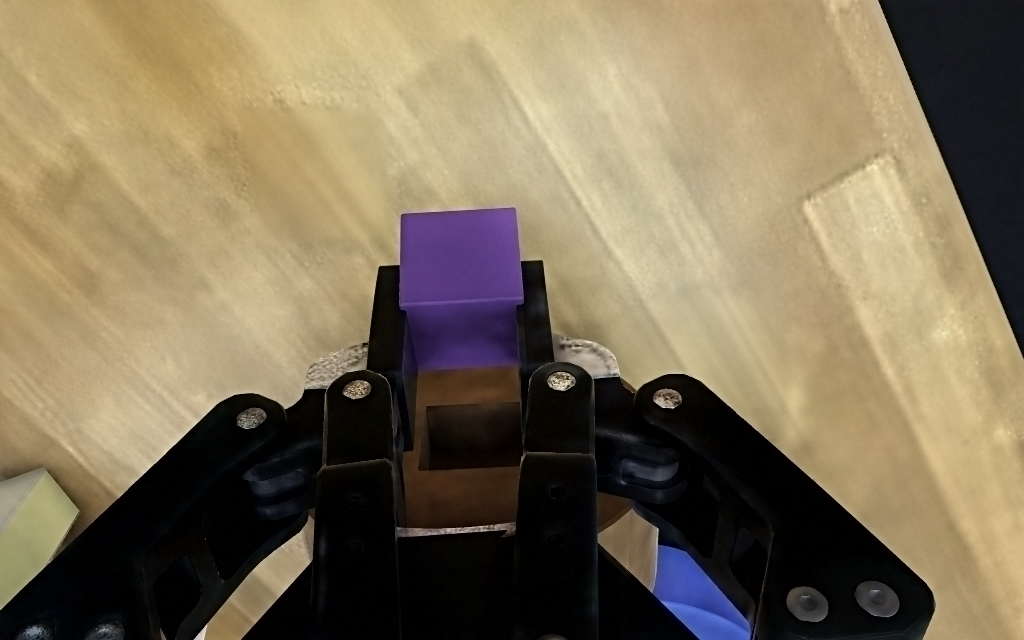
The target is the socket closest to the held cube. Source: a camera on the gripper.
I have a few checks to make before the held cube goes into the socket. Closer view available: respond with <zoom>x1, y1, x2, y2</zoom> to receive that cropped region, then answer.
<zoom>260, 80, 690, 510</zoom>
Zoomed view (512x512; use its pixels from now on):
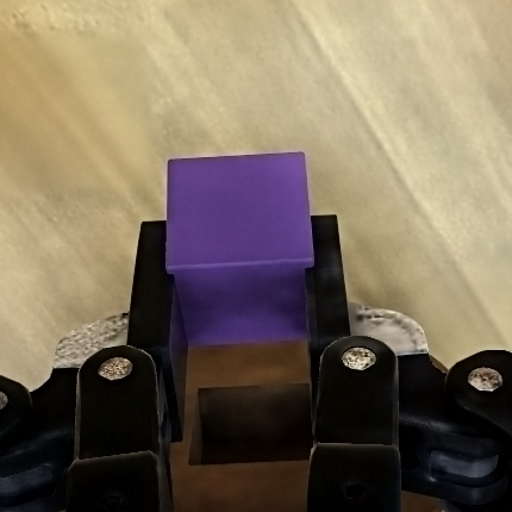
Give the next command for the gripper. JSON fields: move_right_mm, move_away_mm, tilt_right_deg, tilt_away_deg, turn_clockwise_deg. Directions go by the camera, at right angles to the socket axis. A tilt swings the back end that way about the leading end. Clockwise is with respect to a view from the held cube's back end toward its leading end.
{"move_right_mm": 0.2, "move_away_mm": 0.2, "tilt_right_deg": 1, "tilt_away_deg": 26, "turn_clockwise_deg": 2}
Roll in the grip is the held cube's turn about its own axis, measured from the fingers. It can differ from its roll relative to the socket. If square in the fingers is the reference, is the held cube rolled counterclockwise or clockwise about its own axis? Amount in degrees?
1 degree counterclockwise
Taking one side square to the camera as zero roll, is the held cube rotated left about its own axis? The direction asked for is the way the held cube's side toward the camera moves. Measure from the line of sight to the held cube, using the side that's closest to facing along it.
yes
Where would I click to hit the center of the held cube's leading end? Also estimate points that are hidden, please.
(246, 289)
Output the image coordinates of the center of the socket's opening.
(257, 421)
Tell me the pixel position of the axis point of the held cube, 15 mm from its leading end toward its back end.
(241, 243)
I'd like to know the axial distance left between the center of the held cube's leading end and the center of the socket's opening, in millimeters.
32
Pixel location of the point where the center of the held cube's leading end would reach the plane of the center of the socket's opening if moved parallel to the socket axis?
(256, 422)
